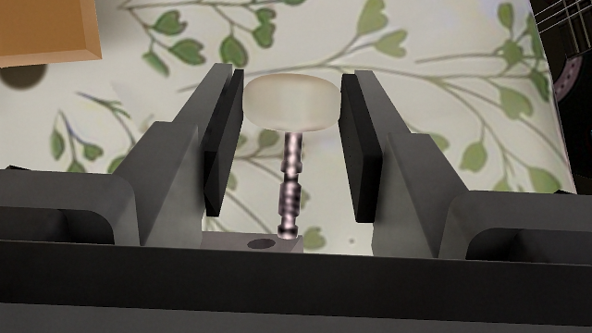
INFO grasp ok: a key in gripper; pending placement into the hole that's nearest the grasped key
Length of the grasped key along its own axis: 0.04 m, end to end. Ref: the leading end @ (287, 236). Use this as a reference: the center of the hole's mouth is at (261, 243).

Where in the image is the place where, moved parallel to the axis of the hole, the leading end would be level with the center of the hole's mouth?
(288, 250)

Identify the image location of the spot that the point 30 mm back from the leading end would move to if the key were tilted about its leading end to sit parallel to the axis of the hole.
(280, 115)

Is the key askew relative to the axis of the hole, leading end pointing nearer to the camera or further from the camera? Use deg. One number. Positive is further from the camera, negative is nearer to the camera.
-4

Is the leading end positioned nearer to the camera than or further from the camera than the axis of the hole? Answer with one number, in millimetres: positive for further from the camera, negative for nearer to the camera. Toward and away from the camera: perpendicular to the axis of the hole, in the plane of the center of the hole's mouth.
-6

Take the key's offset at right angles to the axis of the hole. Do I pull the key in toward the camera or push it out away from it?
Push it out away from the camera, 6 mm.

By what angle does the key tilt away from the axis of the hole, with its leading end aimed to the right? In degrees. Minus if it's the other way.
-6

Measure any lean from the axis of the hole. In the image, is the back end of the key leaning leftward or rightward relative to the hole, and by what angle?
Rightward, 6°

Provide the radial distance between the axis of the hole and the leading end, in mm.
9 mm
